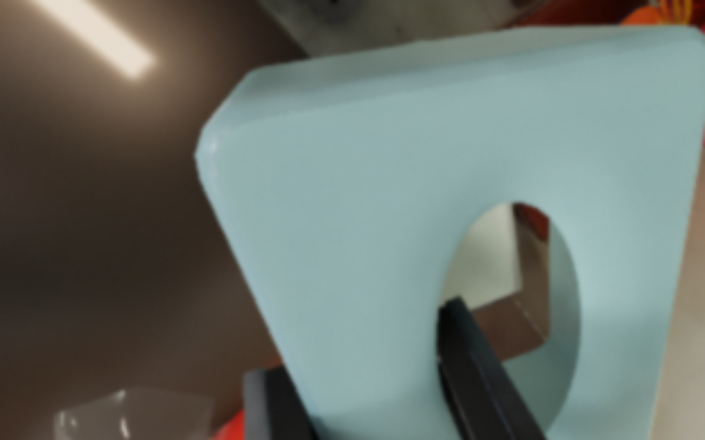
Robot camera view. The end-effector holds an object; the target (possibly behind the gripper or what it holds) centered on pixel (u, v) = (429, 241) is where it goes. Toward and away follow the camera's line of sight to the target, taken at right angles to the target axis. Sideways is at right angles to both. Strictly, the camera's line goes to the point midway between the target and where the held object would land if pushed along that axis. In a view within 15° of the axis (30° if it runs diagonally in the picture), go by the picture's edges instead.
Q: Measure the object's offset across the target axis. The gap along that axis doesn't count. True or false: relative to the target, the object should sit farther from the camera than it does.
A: True
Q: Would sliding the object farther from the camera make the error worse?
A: No
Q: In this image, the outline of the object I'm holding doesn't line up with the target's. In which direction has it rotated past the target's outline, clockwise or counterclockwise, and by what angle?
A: Clockwise, 4°.
